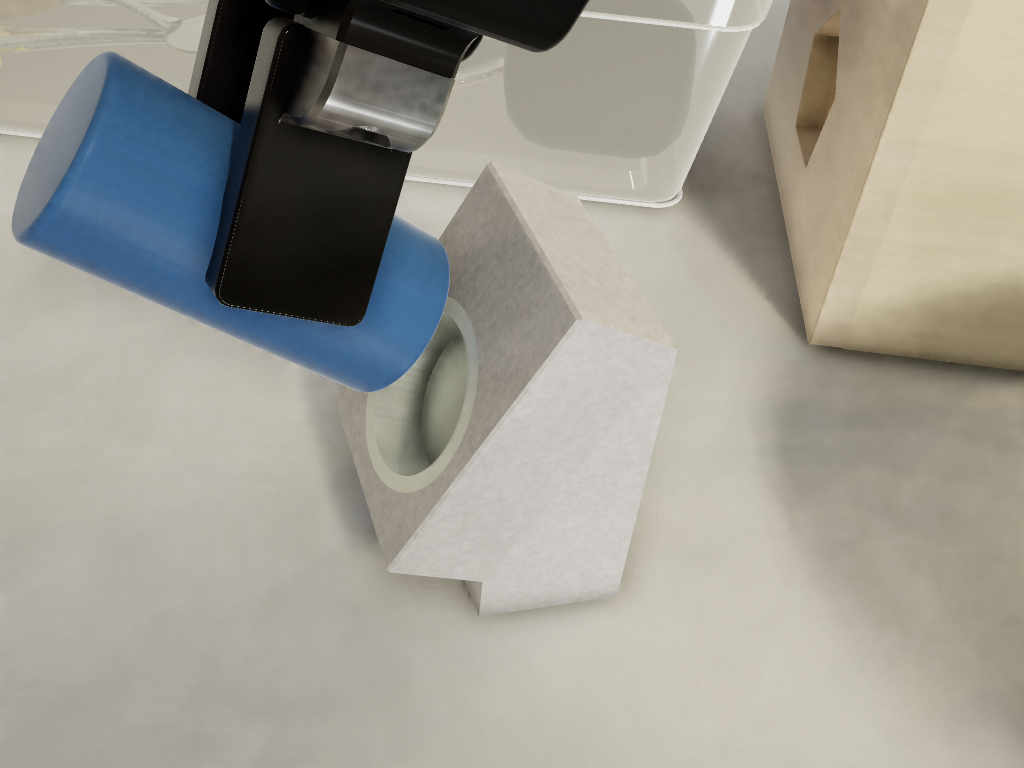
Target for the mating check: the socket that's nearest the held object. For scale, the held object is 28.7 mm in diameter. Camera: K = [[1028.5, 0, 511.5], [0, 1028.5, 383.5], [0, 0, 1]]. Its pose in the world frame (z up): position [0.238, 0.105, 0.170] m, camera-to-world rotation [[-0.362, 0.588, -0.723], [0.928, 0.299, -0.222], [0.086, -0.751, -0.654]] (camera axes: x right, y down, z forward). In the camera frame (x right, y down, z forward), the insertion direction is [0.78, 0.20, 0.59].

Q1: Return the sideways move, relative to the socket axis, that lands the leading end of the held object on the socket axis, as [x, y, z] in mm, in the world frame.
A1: [6.6, -1.3, -10.3]

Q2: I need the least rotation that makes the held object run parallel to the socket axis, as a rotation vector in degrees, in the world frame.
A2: [5, 8, 4]

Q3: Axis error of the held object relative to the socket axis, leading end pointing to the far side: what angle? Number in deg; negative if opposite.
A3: 1

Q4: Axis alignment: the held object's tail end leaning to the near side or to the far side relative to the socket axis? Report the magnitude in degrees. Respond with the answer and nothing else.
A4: Near side, 1°

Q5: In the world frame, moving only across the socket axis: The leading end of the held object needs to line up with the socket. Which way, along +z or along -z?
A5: -z

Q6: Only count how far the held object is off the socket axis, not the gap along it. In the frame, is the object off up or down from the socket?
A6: up

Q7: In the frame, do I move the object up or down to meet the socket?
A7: down

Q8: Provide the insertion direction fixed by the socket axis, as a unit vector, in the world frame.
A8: [-0.60, 0.65, -0.47]

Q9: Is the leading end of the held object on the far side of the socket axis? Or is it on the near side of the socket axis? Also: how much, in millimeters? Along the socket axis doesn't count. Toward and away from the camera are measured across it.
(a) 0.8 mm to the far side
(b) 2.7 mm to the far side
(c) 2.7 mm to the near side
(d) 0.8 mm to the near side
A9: c

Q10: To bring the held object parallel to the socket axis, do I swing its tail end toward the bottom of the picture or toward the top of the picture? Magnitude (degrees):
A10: Down, 10°

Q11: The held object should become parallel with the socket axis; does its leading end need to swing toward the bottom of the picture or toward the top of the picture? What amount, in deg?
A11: Up, 10°
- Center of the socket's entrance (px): (417, 392)
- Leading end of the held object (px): (396, 314)
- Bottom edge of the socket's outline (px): (397, 473)
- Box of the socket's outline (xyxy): [373, 311, 467, 476]
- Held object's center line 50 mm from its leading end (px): (112, 170)
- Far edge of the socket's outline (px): (378, 380)
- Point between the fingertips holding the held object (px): (255, 268)
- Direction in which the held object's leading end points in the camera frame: [0.72, 0.36, 0.59]
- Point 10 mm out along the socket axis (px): (368, 381)
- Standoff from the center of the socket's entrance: 9.4 mm
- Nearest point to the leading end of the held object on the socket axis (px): (371, 381)
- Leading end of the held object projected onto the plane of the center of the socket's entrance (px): (442, 327)
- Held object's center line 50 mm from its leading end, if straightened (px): (90, 229)
